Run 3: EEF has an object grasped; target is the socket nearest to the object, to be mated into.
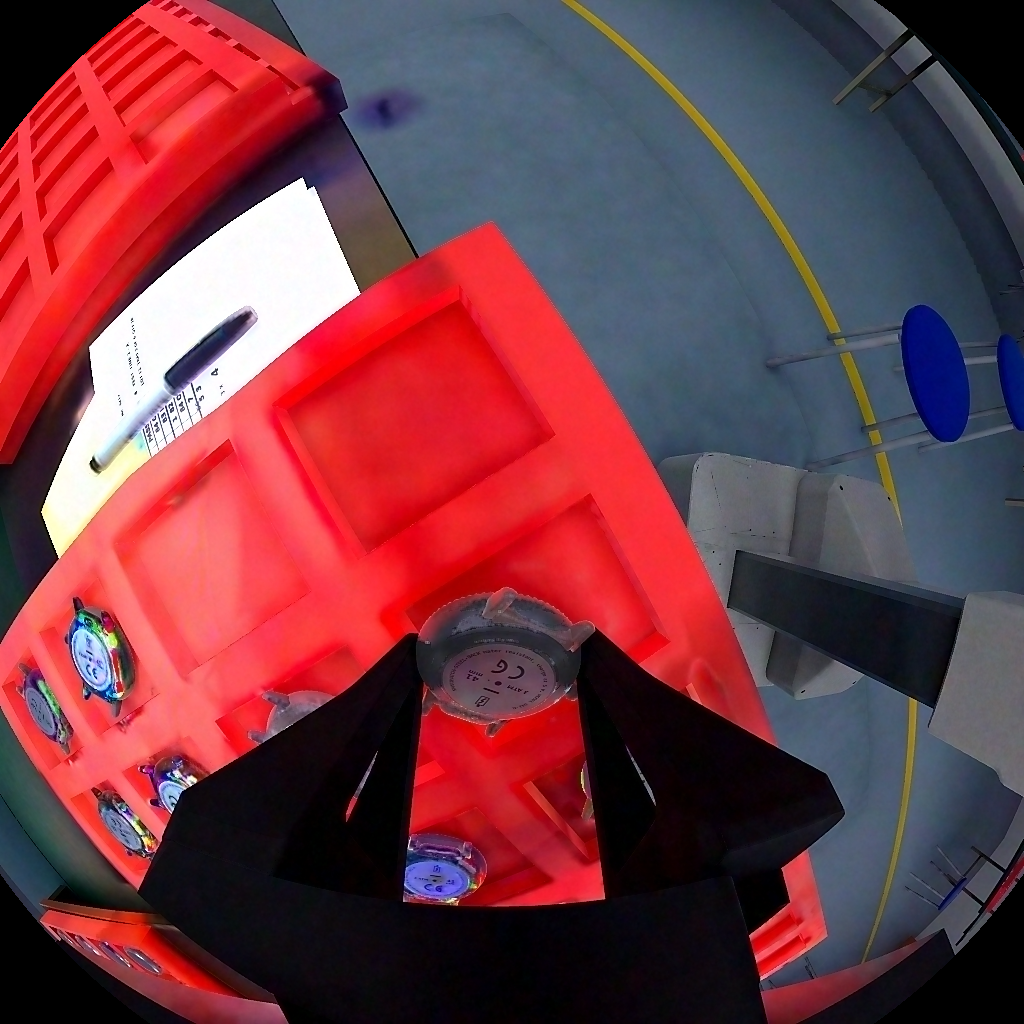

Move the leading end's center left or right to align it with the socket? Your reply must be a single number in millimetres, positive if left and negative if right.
-12.3

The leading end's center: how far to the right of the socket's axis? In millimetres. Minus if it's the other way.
-12.3

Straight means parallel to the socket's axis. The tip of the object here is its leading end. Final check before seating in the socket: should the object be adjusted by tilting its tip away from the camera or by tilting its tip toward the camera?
It should be adjusted by tilting its tip 23° away from the camera.

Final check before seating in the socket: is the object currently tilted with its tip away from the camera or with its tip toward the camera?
It is tilted with its tip 23° toward the camera.

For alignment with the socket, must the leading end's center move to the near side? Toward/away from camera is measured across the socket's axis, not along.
No

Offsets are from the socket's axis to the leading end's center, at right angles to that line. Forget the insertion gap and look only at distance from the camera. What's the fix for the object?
Move it away from the camera.

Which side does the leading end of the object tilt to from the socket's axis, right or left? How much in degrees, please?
Right, 9°

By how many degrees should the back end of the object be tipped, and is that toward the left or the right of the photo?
9°, toward the right.
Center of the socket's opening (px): (539, 632)
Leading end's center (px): (498, 650)
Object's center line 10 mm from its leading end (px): (498, 679)
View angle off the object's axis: 46°
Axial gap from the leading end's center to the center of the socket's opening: 14.0 mm
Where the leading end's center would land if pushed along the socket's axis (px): (496, 633)
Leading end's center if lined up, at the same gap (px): (546, 649)
